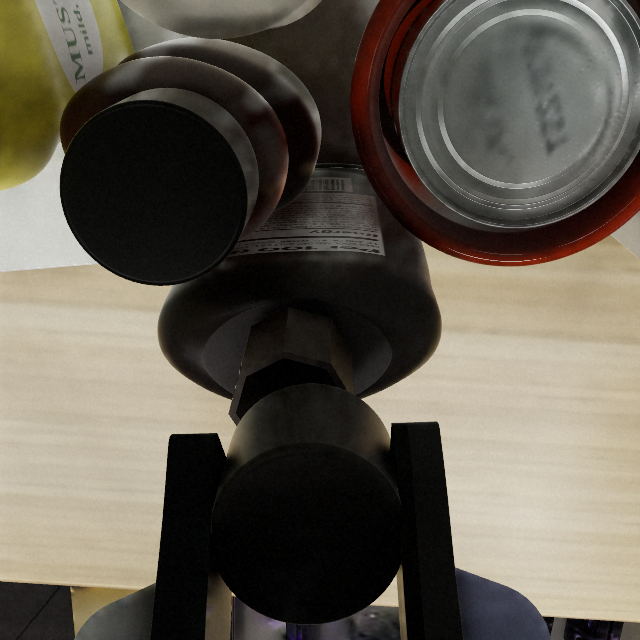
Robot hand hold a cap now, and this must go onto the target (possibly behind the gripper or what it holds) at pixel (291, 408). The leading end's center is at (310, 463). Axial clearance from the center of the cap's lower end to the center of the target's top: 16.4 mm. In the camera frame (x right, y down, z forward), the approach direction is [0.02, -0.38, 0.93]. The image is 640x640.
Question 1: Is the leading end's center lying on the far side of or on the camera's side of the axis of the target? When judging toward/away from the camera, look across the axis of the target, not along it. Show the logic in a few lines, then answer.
Leading end at (310, 463), target at (291, 408)
Gap along the axis ≈ 16.4 mm
Pushed straight on, it lands at (313, 418)
Its miss has a component of 8.0 px away from the camera
Scale that way ≈ 4.39 px/mm
Offset = 8.0 / 4.39 = 1.8 mm
Answer: Far side

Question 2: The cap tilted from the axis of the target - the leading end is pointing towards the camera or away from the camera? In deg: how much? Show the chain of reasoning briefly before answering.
If it were straight, the cap would be seen about 33° from end-on
It's seen about 24° from end-on
Its back end leans 33 - 24 = 9° towards the camera, so its leading end points away from the camera
Answer: 9 deg away
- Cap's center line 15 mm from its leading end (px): (309, 501)
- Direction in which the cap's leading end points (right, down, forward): [0.01, -0.23, 0.97]
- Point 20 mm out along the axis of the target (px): (285, 463)
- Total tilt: 9 deg
